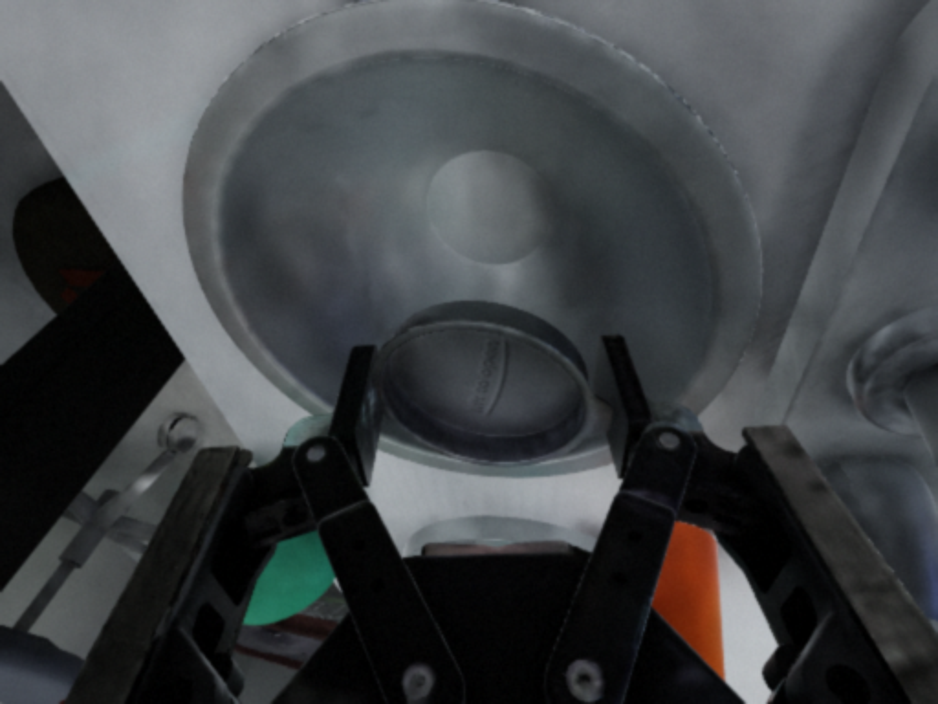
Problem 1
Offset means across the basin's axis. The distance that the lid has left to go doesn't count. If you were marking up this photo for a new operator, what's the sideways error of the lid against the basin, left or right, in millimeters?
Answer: Right, 14 mm
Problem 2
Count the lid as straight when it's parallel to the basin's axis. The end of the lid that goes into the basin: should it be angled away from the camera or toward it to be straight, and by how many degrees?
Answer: Away from the camera, 2°
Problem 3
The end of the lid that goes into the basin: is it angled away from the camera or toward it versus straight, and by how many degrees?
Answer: Toward the camera, 2°
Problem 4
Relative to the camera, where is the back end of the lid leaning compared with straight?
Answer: Away from the camera
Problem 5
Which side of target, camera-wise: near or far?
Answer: Far.
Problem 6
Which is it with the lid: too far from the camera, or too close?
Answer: Too far from the camera, 9 mm.
